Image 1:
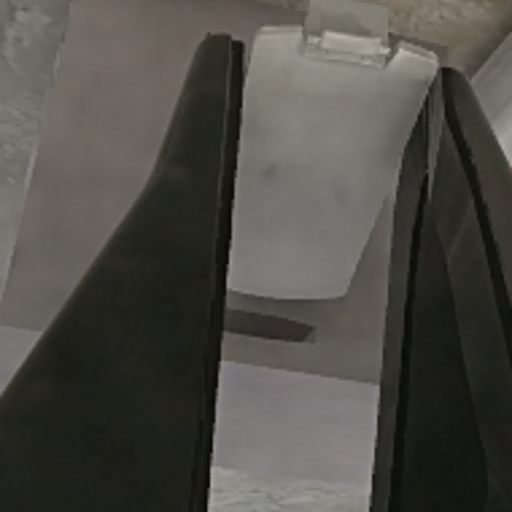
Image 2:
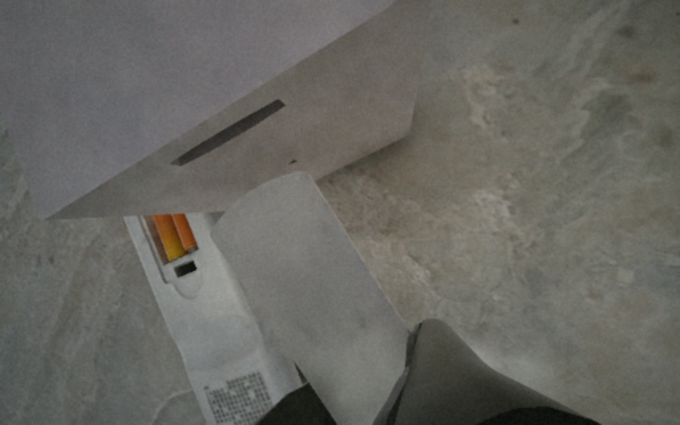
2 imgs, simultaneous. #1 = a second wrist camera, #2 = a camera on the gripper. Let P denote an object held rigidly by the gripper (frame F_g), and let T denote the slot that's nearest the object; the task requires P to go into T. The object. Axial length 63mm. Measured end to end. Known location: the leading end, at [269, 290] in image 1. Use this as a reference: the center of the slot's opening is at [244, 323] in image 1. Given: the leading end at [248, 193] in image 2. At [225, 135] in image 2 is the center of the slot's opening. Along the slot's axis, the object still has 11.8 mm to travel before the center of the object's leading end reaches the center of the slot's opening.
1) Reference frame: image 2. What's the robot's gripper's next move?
Tilt the object's back end 11° left and 4° towards the camera, pivoting on its leading end. Shift the object 1.7 mm towards the camera. Then push it straight in.
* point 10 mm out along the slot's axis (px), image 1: [261, 302]
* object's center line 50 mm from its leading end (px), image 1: [332, 96]
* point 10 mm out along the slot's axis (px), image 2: [244, 182]
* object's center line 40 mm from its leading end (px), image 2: [356, 355]
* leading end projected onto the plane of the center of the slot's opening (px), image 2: [227, 139]
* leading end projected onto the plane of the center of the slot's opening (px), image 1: [250, 315]

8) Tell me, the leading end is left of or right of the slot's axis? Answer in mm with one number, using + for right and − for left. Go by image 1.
0.9

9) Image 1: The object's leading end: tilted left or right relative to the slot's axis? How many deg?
right, 7°

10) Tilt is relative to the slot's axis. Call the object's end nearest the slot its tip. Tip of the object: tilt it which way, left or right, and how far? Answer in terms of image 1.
7° to the left
